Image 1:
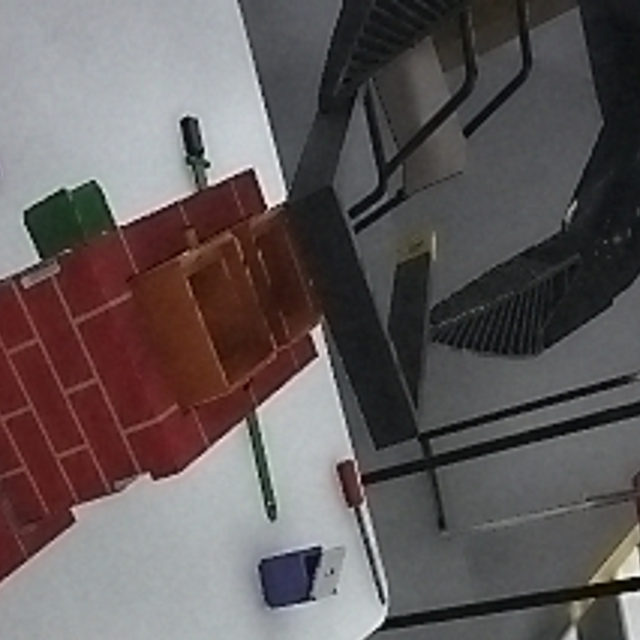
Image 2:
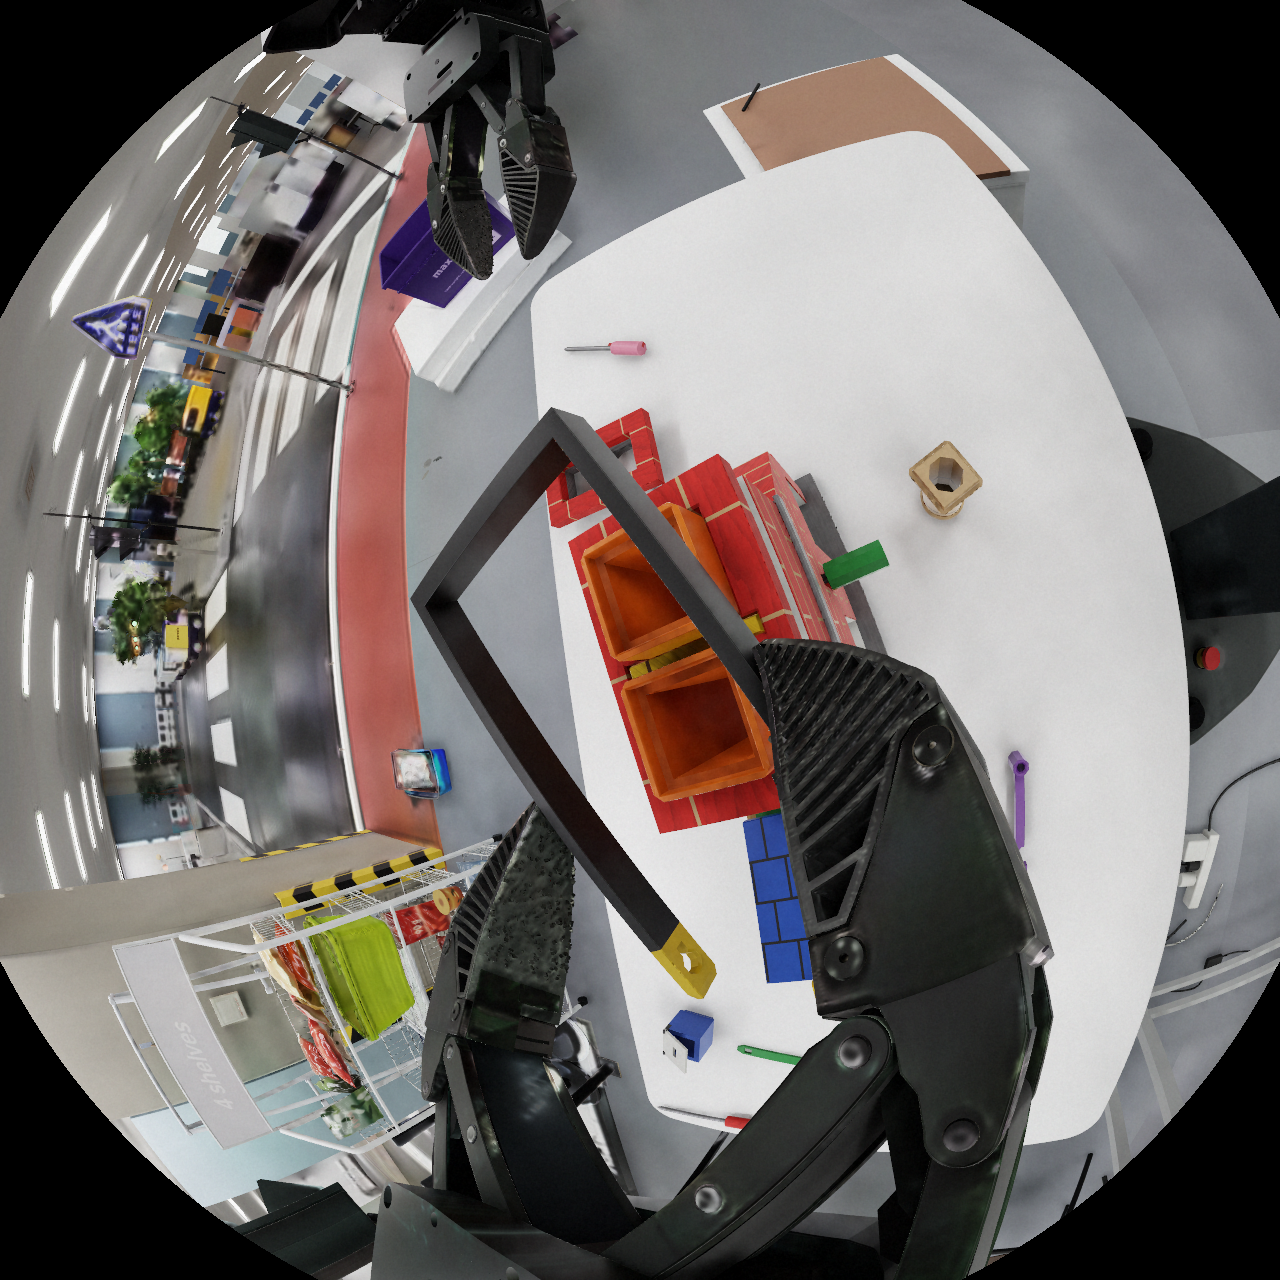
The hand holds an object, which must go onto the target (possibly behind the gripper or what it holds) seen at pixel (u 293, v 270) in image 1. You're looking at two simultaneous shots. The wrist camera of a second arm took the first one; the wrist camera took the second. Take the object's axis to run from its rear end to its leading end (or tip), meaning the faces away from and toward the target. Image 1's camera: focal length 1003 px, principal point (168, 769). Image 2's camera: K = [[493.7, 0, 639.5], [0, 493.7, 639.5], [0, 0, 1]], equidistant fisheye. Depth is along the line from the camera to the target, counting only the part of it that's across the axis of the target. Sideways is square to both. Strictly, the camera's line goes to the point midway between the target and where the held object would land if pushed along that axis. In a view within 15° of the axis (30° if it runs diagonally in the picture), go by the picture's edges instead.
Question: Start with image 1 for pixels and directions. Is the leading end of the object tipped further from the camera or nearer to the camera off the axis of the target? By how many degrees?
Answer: 11 deg nearer
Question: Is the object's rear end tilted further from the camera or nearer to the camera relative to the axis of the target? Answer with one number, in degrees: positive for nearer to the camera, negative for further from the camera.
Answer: -11
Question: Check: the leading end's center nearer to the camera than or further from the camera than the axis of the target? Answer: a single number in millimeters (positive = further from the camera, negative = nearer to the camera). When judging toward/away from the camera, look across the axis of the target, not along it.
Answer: -0.8
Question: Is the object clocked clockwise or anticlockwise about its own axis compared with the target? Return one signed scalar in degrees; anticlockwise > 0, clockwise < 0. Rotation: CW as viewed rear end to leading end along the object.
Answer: 13
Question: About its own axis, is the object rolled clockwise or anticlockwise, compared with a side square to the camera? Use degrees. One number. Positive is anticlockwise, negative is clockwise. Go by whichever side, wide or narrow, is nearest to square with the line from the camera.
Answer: 17
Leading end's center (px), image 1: (355, 234)
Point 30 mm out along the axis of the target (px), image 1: (370, 237)
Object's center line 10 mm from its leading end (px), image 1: (384, 221)
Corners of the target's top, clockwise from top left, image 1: (245, 221), (295, 194), (334, 313), (291, 348)
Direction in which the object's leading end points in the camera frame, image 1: [-0.87, 0.17, 0.47]
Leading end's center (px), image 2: (656, 738)
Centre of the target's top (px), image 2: (690, 728)
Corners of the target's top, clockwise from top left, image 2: (616, 684), (728, 638), (774, 776), (655, 805)
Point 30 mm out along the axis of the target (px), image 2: (640, 745)
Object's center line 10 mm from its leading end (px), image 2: (638, 752)
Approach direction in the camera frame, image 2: [0.52, 0.00, 0.86]
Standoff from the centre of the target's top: 25.7 mm
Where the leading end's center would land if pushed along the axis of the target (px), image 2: (697, 723)
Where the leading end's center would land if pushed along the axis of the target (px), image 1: (289, 263)
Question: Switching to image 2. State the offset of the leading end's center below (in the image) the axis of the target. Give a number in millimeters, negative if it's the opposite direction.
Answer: -0.5
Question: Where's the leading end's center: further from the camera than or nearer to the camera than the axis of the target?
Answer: Nearer
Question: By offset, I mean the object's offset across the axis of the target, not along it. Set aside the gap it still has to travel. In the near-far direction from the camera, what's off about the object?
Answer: It's too near the camera.
